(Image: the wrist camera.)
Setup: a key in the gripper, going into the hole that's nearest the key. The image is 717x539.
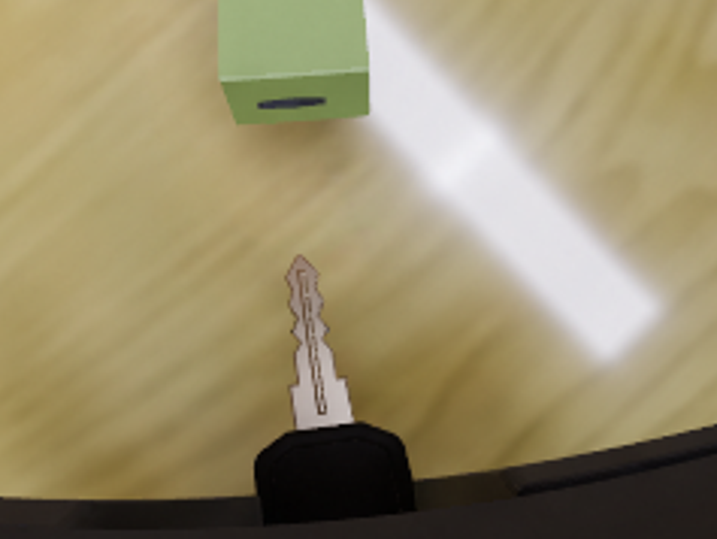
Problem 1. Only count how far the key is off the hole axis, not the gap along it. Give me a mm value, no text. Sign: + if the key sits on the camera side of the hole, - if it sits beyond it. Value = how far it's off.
-2.1
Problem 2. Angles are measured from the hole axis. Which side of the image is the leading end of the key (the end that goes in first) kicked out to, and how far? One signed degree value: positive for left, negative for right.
5°
